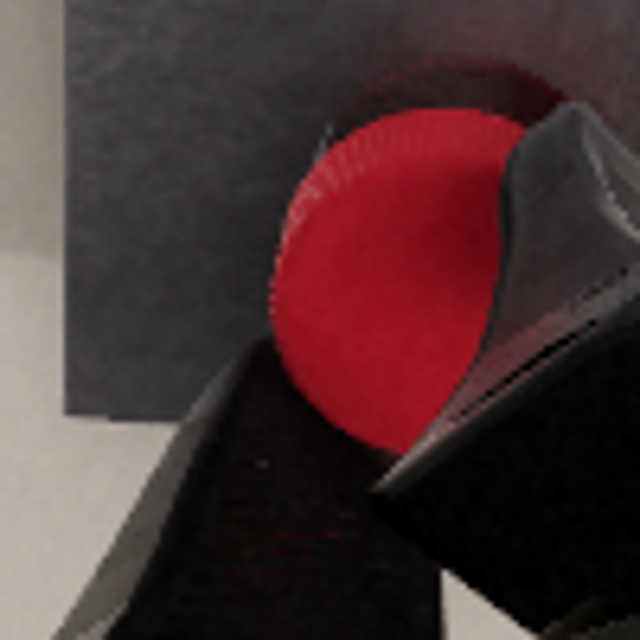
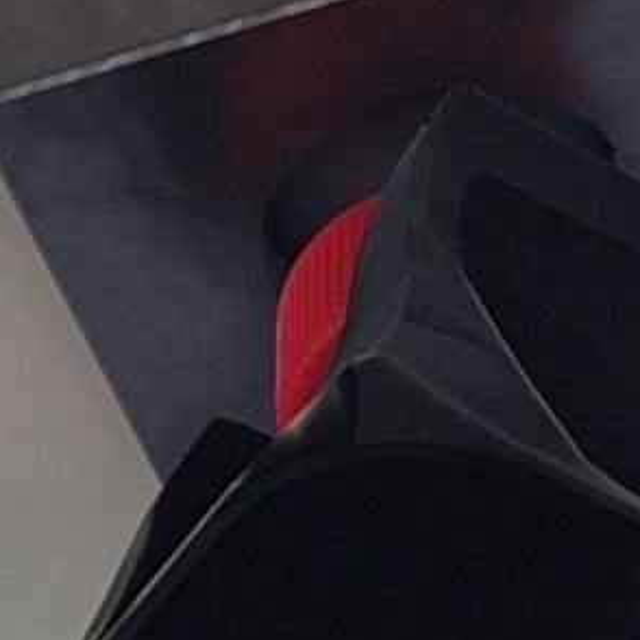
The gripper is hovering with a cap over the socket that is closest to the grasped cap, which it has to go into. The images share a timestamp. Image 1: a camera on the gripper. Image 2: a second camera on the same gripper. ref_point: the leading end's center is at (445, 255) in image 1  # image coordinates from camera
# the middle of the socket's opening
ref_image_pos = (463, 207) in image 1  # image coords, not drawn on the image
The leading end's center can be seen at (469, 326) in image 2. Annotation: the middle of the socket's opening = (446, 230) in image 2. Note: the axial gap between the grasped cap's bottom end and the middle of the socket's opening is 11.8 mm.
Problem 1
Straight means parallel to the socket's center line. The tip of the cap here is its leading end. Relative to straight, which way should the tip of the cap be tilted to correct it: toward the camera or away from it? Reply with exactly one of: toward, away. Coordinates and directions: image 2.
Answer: toward

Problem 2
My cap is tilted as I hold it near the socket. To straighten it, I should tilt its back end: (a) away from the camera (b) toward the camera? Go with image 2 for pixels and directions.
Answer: a

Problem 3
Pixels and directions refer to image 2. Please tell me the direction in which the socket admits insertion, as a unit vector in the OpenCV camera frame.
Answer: [-0.12, -0.67, 0.74]

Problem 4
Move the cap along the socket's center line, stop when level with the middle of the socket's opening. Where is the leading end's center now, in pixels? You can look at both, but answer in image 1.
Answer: (461, 210)

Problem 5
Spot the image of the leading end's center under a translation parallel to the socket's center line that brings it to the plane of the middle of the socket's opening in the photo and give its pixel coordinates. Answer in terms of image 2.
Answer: (447, 227)

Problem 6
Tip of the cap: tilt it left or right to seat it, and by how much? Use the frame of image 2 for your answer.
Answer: Left by 6°

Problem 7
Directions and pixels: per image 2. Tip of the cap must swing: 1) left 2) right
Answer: 1

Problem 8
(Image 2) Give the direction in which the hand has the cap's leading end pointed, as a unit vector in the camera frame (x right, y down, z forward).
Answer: [0.00, -0.61, 0.79]

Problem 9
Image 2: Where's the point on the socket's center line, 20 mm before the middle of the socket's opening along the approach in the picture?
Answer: (485, 404)

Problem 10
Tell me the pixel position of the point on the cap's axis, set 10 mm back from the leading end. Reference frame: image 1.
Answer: (440, 310)
